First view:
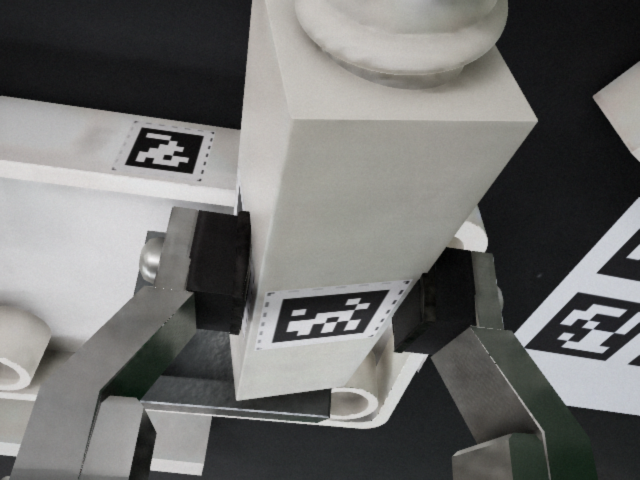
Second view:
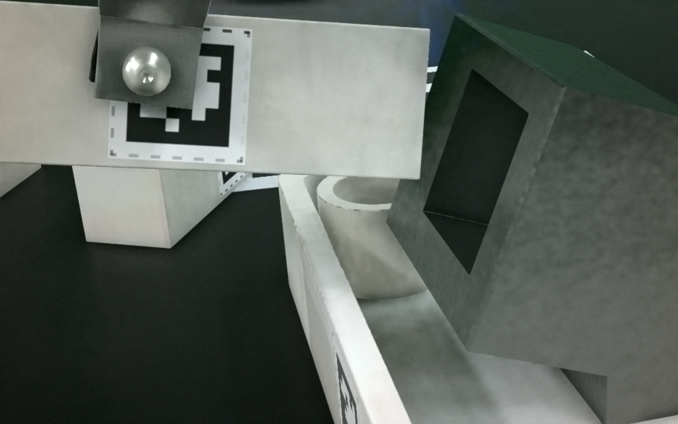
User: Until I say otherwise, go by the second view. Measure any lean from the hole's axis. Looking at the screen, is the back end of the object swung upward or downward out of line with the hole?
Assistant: downward
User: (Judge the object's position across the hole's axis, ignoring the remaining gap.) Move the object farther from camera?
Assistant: No
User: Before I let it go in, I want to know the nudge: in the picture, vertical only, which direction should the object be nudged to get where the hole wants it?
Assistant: Down
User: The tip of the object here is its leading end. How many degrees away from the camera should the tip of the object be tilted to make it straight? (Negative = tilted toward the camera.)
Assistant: 6°
